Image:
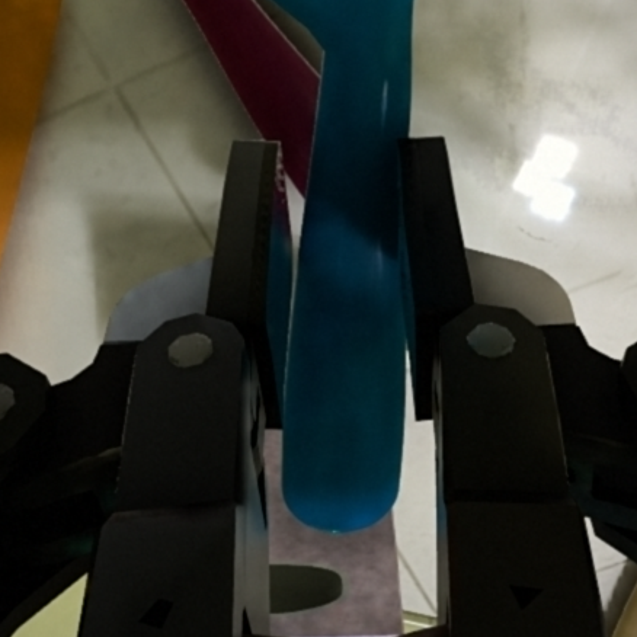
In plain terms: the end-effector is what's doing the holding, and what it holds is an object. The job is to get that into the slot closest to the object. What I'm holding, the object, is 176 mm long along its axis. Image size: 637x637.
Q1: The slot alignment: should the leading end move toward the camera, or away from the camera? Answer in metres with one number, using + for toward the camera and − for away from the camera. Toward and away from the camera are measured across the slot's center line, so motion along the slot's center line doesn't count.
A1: 0.0041

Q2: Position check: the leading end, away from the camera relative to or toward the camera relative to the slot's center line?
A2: Away

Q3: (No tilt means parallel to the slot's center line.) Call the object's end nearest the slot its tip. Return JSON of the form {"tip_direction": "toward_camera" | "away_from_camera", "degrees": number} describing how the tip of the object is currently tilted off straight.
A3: {"tip_direction": "away_from_camera", "degrees": 2.8}

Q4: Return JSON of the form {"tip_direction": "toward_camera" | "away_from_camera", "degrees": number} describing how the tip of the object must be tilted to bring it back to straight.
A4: {"tip_direction": "toward_camera", "degrees": 2.8}

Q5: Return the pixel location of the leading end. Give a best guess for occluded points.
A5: [339, 526]

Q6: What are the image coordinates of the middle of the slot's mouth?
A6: [274, 588]

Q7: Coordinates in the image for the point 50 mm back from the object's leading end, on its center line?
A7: [350, 324]

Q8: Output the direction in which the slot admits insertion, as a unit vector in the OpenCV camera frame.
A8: [-0.07, 0.88, 0.48]

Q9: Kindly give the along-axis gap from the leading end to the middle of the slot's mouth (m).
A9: 0.0127 m

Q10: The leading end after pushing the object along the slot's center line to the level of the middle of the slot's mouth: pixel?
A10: [337, 570]

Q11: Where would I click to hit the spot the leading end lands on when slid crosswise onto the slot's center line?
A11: [274, 543]
